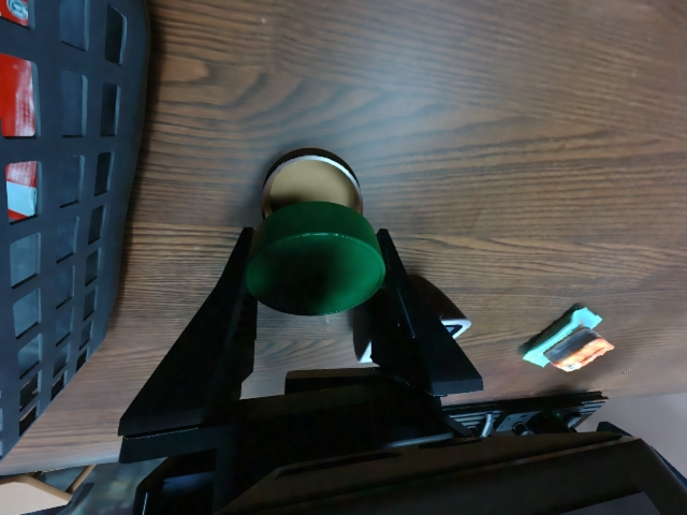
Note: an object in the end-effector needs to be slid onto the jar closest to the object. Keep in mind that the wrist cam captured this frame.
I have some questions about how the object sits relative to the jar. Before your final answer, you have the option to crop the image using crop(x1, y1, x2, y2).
crop(200, 90, 480, 370)
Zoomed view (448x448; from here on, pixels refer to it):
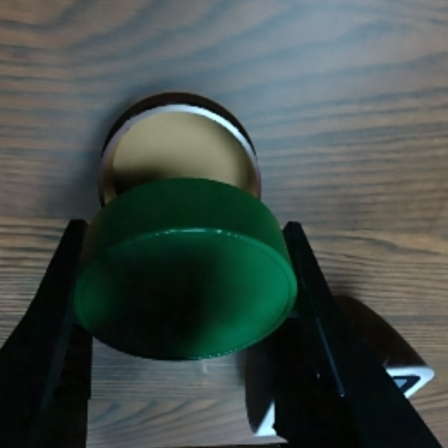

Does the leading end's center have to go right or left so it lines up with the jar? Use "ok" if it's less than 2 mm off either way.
ok

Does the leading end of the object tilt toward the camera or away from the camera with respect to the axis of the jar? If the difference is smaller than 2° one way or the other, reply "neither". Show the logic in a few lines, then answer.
If it were straight, the object would be seen about 27° from end-on
It's seen about 47° from end-on
Its tail end leans 47 - 27 = 20° away from the camera, so its leading end points toward the camera
Answer: toward

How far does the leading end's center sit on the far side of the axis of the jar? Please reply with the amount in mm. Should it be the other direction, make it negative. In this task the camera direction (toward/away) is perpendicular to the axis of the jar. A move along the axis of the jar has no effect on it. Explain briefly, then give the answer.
Leading end at (188, 261), jar at (182, 194)
Gap along the axis ≈ 17.9 mm
Pushed straight on, it lands at (186, 241)
Its miss has a component of 46.7 px away from the camera
Scale that way ≈ 2.51 px/mm
Offset = 46.7 / 2.51 = 18.6 mm
Answer: +18.6
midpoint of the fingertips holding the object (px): (187, 230)
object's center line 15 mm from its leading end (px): (189, 296)
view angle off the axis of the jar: 16°
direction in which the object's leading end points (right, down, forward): [-0.12, -0.74, 0.66]
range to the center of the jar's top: 12.6 cm
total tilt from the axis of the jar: 20°
